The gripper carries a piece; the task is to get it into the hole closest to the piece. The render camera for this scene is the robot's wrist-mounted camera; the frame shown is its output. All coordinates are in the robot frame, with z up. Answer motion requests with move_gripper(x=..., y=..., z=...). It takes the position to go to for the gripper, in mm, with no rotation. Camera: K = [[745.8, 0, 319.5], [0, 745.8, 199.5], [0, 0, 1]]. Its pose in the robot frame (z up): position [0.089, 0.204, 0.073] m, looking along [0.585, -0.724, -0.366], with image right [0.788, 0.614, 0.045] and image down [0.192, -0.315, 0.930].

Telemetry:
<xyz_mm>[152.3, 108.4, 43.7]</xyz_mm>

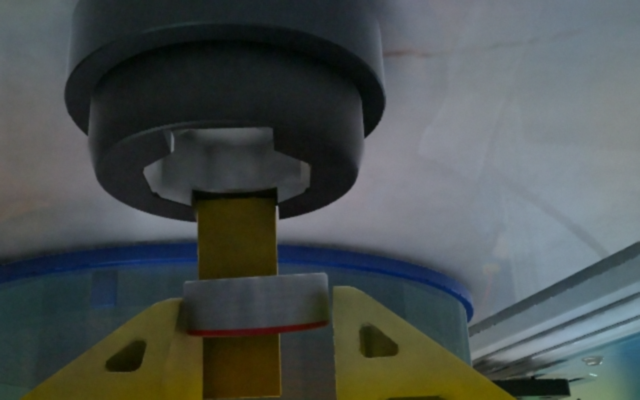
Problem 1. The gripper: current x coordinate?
152.3 mm
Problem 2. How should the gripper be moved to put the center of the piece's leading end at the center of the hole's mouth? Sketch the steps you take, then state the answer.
Now at [152.3, 108.4, 43.7]
Move by [-5.0, 0.0, -15.7]
x: 152.3 - 5.0 = 147.3
y: 108.4 + 0.0 = 108.4
z: 43.7 - 15.7 = 28.0
Answer: move_gripper(x=147.3, y=108.4, z=28.0)
